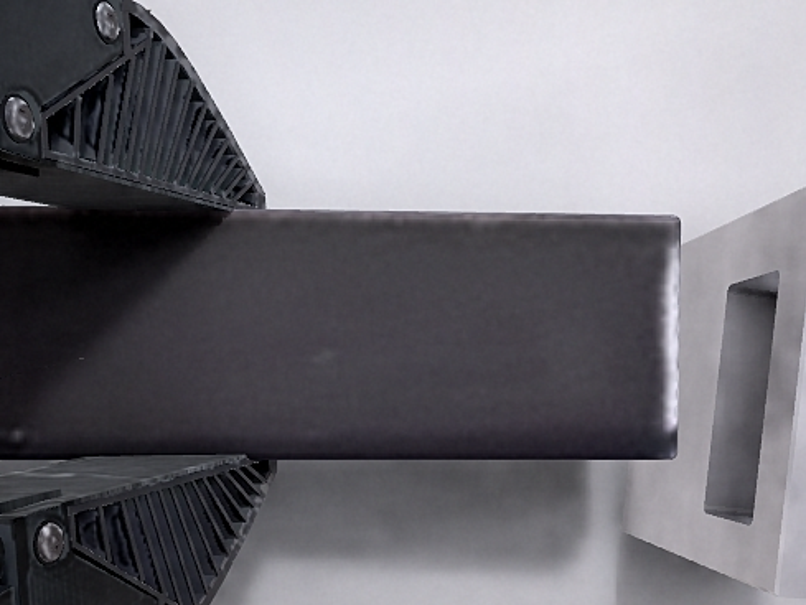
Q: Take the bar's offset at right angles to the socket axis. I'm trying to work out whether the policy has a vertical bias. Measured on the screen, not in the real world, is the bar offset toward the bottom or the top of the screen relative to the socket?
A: Top
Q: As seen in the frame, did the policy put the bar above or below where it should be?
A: Above
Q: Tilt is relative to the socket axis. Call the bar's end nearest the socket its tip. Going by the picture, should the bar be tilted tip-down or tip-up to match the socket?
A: tip-down
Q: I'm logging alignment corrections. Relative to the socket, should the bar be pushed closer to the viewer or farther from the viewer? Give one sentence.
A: It should be pushed closer to the viewer.
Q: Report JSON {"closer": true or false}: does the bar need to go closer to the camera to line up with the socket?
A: {"closer": true}
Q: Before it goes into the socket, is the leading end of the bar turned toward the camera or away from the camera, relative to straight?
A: toward
